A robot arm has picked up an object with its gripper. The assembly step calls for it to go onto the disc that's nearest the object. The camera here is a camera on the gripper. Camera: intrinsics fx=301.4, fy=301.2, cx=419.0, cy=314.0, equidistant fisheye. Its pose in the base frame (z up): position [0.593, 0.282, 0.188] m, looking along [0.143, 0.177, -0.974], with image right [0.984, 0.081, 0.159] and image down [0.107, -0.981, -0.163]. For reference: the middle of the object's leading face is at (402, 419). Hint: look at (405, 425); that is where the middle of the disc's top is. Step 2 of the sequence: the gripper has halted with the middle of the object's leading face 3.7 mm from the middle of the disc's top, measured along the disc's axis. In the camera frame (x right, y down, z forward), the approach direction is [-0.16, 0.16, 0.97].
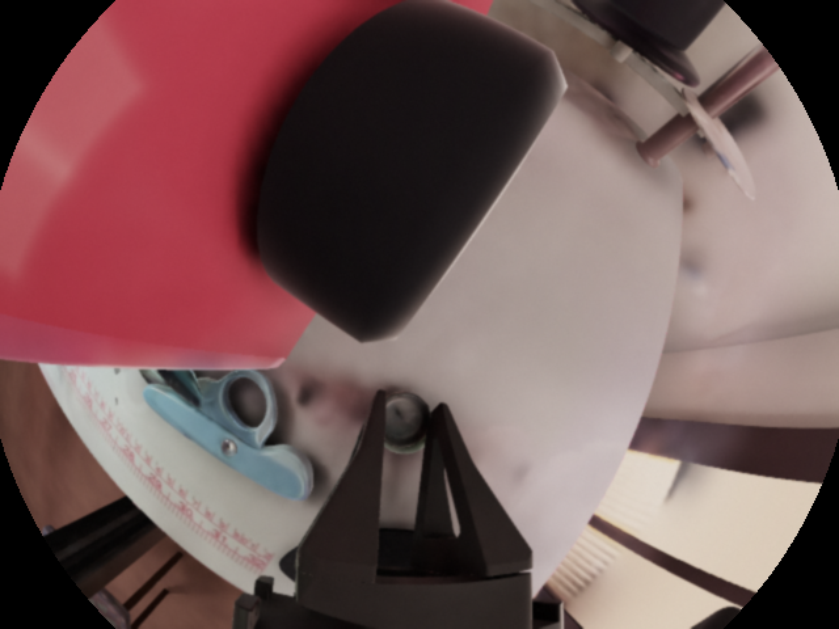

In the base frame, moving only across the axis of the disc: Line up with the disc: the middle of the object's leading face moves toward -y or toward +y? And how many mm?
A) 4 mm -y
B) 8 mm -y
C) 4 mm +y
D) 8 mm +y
A
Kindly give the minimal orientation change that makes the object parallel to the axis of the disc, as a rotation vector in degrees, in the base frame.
[-4, -6, 0]
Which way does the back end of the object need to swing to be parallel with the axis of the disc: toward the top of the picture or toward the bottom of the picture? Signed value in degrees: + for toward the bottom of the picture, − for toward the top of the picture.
-4
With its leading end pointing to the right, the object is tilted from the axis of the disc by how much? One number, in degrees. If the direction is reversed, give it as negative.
-5
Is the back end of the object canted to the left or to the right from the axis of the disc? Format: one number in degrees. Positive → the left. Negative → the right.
-5
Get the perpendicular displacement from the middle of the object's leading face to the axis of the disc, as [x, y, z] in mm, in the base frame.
[2.3, -3.8, 0.0]
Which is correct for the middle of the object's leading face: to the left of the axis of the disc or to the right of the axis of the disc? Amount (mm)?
Left, 2 mm
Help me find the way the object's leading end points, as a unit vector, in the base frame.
[-0.10, 0.06, -0.99]
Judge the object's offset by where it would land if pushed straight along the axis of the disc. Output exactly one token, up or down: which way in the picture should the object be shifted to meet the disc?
down
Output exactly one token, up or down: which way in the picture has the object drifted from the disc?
up
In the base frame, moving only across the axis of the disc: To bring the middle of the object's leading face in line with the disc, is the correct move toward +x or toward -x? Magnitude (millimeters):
+x, 2 mm
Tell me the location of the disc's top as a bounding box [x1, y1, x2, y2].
[375, 395, 435, 454]
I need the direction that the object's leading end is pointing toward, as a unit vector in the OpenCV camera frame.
[-0.25, 0.09, 0.96]
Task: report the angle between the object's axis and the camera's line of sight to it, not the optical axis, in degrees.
18 deg
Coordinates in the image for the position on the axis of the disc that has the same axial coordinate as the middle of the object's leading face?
(406, 427)
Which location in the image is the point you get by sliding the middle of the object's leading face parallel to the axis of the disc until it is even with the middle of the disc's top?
(401, 417)
